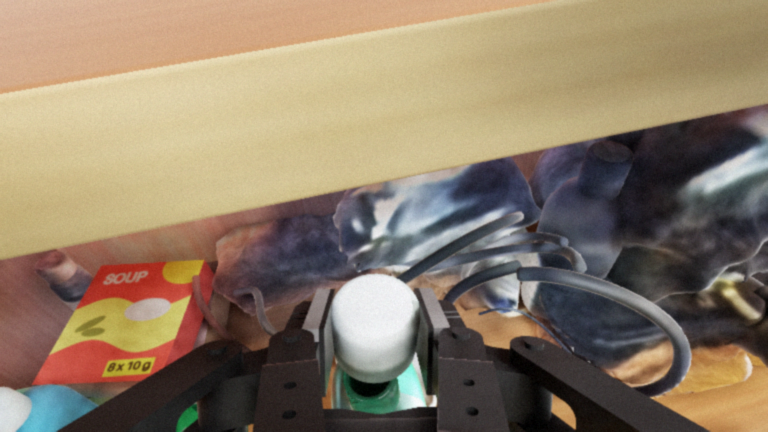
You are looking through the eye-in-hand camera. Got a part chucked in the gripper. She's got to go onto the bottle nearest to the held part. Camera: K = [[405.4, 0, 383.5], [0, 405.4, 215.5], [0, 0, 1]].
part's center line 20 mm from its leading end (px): (375, 311)
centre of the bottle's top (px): (369, 374)
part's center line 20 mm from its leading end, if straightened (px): (369, 315)
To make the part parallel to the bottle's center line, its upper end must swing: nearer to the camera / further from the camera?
nearer
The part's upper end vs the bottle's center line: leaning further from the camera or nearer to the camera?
further
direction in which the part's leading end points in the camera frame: [-0.03, 0.75, 0.66]
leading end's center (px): (374, 343)
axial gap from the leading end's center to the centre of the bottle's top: 22.9 mm
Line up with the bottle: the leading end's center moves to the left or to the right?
left
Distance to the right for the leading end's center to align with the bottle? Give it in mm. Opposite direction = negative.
-4.8
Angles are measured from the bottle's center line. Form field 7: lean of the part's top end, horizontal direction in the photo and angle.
Right, 7°
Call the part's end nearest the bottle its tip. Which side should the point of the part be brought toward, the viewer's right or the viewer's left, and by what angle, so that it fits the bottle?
The viewer's right, 7°
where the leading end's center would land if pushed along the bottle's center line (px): (380, 369)
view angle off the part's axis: 31°
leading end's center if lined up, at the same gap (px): (362, 348)
